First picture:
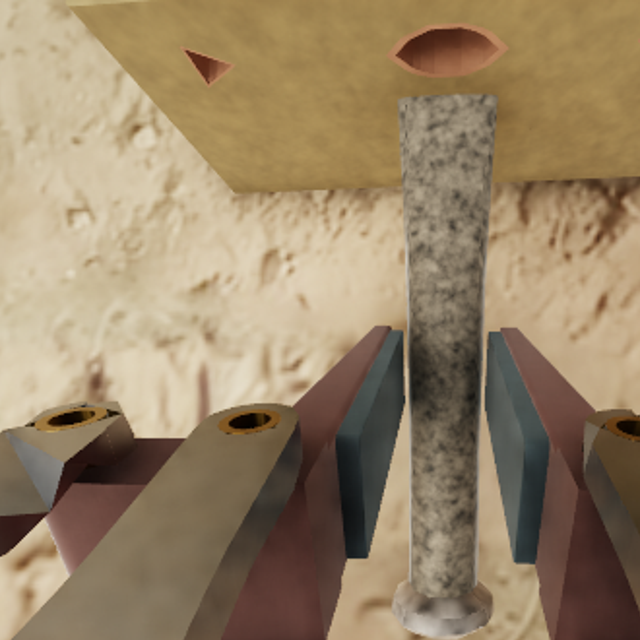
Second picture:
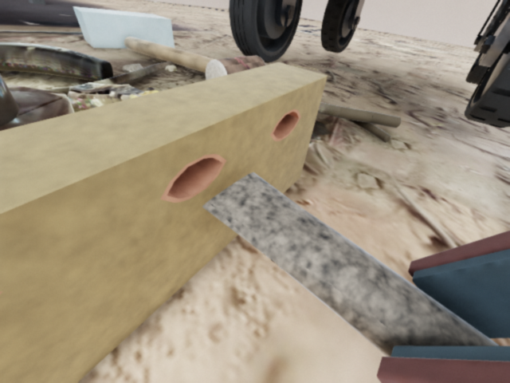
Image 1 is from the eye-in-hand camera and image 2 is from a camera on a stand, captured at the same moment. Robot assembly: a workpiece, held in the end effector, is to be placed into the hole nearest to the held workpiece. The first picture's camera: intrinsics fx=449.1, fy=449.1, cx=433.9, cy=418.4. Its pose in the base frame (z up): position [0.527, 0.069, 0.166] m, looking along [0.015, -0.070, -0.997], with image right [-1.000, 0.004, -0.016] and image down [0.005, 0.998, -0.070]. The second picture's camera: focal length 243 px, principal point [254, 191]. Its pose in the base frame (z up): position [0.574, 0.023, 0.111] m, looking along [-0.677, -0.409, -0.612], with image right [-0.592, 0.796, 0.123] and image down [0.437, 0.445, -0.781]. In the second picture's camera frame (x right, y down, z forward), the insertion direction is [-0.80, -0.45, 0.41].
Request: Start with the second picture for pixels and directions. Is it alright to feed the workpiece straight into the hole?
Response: No. Swing the workpiece's back end 7° toward the top of the picture and 6° toward the viewer, pivoting on its leading end. Move the workpiece 2.8 mm toward the bottom of the picture and 2.9 mm away from the viewer. Then guide it straight in.
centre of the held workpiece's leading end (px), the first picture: [447, 96]
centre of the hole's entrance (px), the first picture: [446, 52]
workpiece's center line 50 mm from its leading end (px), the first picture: [445, 309]
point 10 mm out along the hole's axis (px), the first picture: [447, 90]
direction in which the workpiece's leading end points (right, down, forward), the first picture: [0.01, -1.00, -0.09]
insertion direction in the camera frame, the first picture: [0.00, -1.00, 0.07]
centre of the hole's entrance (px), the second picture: [197, 177]
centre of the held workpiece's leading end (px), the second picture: [230, 187]
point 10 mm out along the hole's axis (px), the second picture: [218, 190]
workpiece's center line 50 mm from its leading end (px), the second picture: [373, 298]
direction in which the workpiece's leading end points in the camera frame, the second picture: [-0.76, -0.57, 0.32]
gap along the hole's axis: 15.1 mm
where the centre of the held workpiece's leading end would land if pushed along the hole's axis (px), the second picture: [196, 168]
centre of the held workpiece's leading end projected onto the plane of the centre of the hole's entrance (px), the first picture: [446, 37]
